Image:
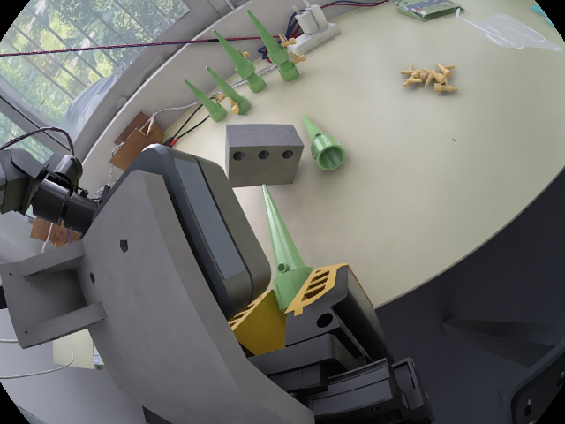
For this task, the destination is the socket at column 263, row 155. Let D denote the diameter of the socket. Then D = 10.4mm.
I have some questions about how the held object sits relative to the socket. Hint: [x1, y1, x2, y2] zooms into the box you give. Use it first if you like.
[210, 110, 310, 210]
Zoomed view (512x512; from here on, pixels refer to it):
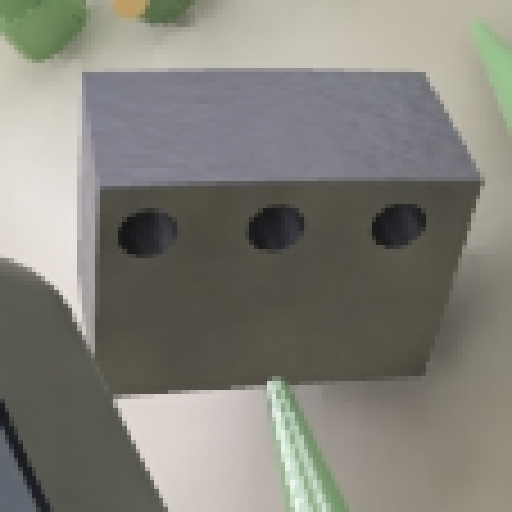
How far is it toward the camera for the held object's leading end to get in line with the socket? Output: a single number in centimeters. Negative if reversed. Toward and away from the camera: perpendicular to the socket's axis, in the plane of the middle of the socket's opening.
1.00
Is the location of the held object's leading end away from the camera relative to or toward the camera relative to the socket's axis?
Away
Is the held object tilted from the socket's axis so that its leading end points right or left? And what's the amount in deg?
Left, 1 deg
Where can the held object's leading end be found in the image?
(275, 382)
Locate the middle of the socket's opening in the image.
(276, 228)
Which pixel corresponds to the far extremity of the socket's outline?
(282, 250)
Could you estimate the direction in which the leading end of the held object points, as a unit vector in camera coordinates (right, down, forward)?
[-0.28, -0.79, 0.55]
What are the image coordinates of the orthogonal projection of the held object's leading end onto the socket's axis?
(308, 328)
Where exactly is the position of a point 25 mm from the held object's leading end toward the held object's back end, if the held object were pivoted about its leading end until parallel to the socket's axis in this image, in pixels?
(308, 498)
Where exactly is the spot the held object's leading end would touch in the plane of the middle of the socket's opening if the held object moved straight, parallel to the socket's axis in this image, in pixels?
(246, 281)
